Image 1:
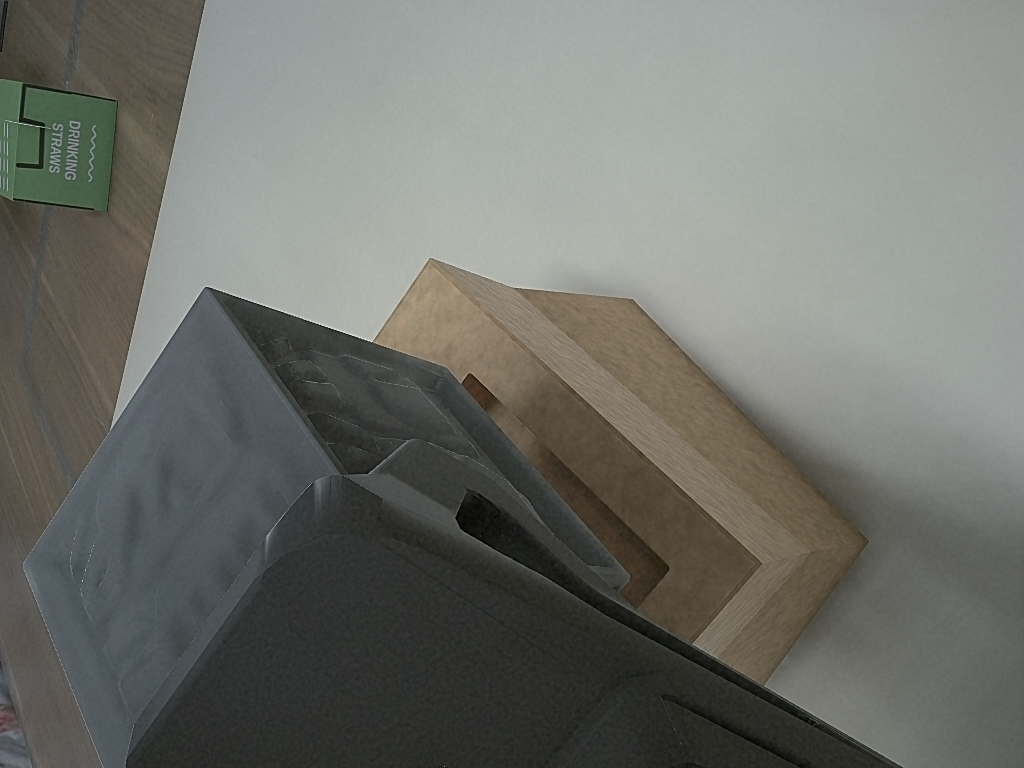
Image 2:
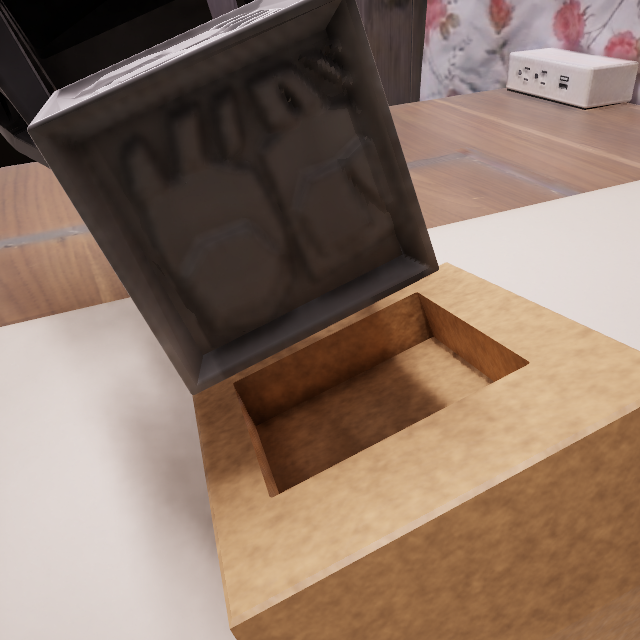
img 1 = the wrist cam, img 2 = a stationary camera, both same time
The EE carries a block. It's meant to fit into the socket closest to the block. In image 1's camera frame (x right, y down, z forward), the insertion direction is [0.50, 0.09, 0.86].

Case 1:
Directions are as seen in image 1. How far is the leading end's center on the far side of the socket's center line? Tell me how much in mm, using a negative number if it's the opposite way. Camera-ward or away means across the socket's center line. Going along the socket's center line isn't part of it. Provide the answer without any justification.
-8.4
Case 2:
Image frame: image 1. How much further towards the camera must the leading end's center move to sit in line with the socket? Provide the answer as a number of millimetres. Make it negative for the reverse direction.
-8.4
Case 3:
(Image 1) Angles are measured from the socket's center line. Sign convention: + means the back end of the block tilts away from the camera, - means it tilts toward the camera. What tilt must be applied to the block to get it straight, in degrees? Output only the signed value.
-4
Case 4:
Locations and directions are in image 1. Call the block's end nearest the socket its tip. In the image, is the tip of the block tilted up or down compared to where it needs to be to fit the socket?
down
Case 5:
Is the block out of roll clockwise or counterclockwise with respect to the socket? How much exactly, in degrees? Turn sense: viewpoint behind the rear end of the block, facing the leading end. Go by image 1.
1 degree clockwise
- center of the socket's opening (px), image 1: (478, 572)
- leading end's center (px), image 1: (438, 578)
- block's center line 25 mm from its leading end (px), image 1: (335, 572)
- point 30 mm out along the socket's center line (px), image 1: (388, 584)
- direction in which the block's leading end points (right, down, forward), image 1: [0.57, 0.20, 0.80]
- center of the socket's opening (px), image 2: (358, 374)
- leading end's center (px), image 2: (284, 282)
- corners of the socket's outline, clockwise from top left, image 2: (232, 383), (417, 291), (531, 362), (270, 498)
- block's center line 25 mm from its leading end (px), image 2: (239, 184)
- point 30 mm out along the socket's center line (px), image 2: (309, 262)
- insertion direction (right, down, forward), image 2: [0.38, 0.85, 0.37]
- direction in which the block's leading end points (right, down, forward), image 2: [0.35, 0.79, 0.50]
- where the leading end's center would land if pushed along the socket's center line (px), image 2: (328, 378)
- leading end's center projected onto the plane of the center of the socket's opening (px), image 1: (514, 567)
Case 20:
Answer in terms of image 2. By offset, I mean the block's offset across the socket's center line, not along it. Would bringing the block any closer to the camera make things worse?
No
